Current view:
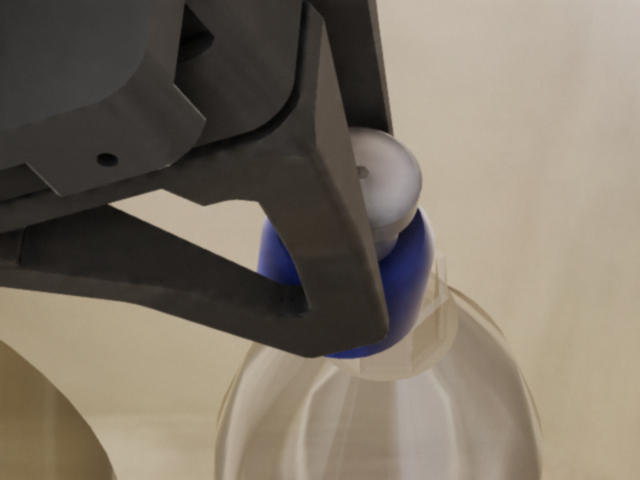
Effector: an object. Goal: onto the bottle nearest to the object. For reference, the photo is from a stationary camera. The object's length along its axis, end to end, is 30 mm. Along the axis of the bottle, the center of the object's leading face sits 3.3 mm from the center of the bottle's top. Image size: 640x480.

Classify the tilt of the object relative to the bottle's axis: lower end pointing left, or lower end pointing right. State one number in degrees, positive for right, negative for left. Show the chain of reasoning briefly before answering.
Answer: Lower end at [340, 286]
30 mm back along its center line: [360, 172]
If it were straight, that would be at [341, 170]
The difference has a component of 19.5 px right
At about 6.89 px/mm, that's 19.5 / 6.89 = 2.8 mm
Its upper end leans asin(2.8 / 30) = 5° that way, so its lower end points left
Answer: -5

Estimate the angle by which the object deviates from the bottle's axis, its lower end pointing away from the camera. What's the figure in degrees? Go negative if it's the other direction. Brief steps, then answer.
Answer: If it were straight, the object would be seen about 34° from end-on
It's seen about 34° from end-on
Its upper end leans 34 - 34 = 0°
Answer: 0

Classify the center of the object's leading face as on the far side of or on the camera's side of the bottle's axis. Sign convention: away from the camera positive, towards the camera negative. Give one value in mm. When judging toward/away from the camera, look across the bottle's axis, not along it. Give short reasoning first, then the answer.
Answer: Lower end at [340, 286], bottle at [384, 278]
Gap along the axis ≈ 3.3 mm
Pushed straight on, it lands at [339, 298]
Its miss has a component of 21.4 px towards the camera
Scale that way ≈ 5.28 px/mm
Offset = 21.4 / 5.28 = 4.1 mm
Answer: -4.1
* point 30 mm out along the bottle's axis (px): [388, 163]
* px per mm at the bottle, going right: 6.4
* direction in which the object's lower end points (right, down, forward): [-0.09, 0.57, 0.82]
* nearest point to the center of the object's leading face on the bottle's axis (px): [385, 266]
